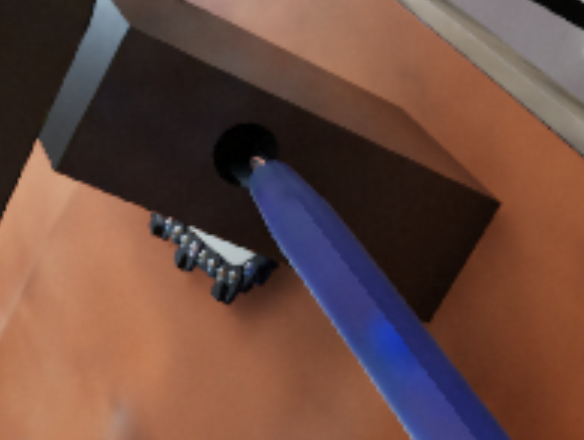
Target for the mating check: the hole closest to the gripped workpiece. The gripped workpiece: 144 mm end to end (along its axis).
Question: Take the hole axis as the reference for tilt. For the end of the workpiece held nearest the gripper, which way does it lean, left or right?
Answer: right
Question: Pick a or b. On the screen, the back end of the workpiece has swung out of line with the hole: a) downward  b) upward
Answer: a
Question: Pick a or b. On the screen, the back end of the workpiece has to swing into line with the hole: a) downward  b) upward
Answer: b
